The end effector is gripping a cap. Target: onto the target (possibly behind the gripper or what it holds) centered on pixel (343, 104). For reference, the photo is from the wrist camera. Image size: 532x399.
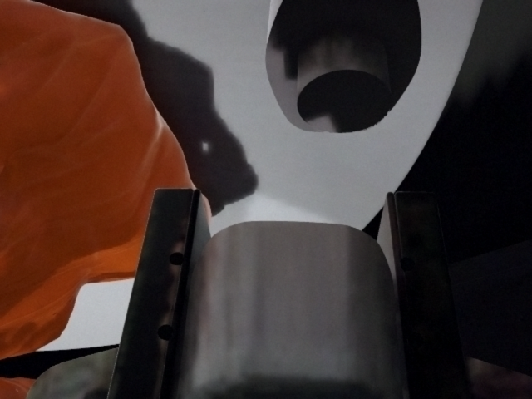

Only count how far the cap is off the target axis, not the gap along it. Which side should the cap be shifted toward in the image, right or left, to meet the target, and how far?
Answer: Right, 9.5 mm
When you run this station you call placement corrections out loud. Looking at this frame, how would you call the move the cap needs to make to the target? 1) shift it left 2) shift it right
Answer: 2
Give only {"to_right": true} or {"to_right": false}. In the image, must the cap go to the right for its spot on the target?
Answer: {"to_right": true}
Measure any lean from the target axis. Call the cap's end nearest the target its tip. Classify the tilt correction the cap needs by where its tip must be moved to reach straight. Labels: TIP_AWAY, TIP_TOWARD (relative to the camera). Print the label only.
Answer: TIP_TOWARD
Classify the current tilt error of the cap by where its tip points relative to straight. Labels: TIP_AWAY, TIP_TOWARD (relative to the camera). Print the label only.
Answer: TIP_AWAY
